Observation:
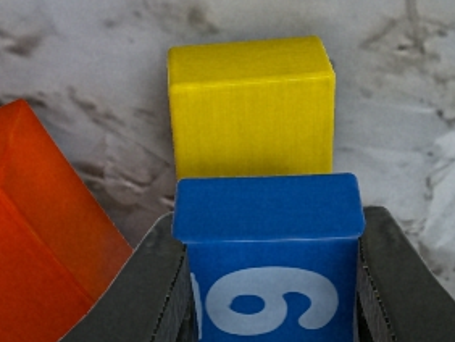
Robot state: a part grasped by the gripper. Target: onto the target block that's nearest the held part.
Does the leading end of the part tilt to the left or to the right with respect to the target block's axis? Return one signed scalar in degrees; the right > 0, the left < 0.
6.1

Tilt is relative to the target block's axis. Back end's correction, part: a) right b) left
a

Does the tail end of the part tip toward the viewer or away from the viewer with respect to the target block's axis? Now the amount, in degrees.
0.4° away

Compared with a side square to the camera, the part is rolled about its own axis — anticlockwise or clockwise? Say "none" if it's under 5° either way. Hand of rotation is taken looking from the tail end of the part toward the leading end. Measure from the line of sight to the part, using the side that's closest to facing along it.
none

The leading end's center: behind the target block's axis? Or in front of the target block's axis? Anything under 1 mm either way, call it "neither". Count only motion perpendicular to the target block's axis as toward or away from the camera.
Behind

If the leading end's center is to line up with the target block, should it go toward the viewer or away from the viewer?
Toward

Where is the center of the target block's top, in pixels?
[255, 149]

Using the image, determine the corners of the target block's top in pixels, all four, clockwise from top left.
[167, 88], [337, 74], [332, 200], [181, 215]

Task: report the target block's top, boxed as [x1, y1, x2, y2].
[167, 74, 337, 215]

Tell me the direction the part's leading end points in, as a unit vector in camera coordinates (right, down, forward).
[0.01, -0.44, 0.90]

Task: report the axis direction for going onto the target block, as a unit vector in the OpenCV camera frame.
[-0.10, -0.41, 0.90]

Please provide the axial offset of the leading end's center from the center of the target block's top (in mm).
17

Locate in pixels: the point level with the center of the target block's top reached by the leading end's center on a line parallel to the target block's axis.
[256, 175]

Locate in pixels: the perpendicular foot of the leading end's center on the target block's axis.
[267, 209]
